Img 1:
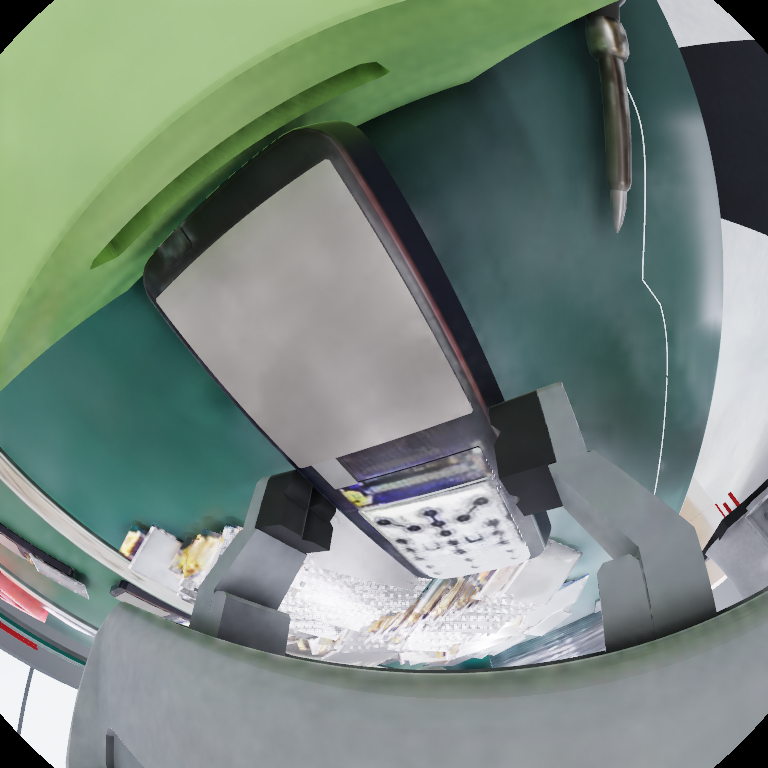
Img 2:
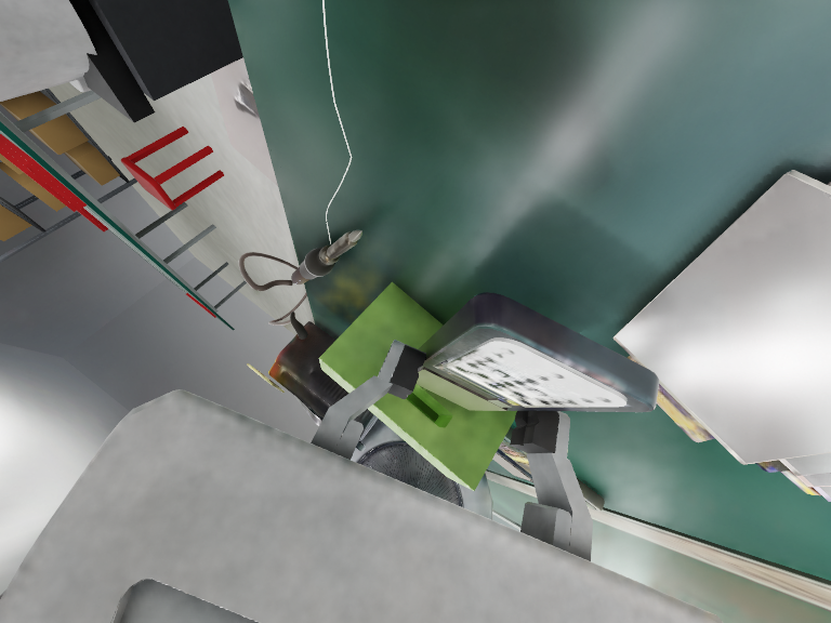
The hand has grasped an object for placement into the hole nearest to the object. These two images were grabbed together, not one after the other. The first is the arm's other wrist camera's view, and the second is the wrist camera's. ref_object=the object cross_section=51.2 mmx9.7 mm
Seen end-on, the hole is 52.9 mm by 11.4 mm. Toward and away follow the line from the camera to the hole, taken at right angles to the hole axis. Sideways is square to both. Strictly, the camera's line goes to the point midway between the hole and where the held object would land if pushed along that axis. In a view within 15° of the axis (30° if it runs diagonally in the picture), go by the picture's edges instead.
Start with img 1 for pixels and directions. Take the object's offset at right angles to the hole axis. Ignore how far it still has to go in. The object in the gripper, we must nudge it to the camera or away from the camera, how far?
To the camera, 13.2 mm.
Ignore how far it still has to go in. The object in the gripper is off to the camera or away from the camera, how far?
Away from the camera, 13.2 mm.
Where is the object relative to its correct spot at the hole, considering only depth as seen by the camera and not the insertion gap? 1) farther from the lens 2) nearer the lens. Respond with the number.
1
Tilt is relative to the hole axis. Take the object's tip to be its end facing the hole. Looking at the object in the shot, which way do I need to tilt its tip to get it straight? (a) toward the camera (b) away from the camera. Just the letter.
a
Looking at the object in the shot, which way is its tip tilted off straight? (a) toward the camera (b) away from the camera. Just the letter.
b
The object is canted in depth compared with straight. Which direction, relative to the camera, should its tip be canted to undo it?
Toward the camera
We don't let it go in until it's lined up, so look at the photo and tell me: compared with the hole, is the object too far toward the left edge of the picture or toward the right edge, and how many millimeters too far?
Toward the left edge, 3.7 mm
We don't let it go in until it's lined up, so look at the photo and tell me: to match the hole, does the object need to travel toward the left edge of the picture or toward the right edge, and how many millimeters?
Toward the right edge, 3.7 mm
